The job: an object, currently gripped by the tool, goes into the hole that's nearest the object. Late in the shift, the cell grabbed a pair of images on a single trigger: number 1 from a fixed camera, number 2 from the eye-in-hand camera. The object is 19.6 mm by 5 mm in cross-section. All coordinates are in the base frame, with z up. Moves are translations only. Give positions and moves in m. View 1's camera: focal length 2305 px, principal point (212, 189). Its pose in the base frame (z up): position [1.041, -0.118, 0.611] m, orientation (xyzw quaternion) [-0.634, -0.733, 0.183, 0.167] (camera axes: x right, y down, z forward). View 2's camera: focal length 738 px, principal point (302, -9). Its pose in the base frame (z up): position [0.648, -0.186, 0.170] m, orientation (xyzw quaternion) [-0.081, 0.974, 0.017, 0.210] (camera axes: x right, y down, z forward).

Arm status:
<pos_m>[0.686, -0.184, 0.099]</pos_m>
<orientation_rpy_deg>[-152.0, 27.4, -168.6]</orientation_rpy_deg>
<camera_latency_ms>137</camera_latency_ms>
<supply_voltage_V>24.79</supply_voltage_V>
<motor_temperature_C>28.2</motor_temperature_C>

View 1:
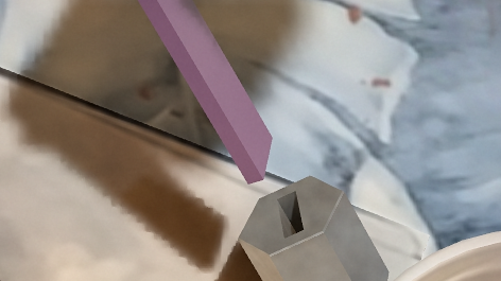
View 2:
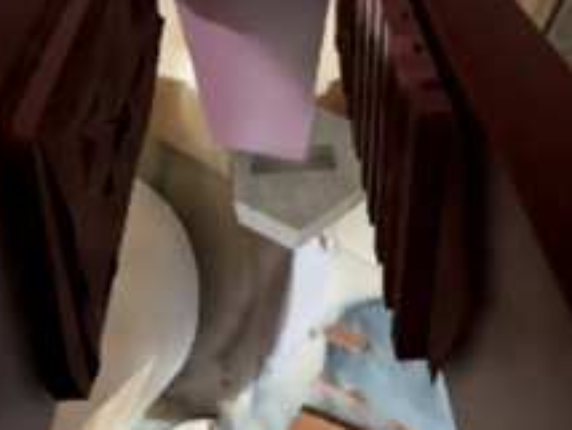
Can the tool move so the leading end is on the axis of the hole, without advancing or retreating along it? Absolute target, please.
[0.680, -0.187, 0.095]
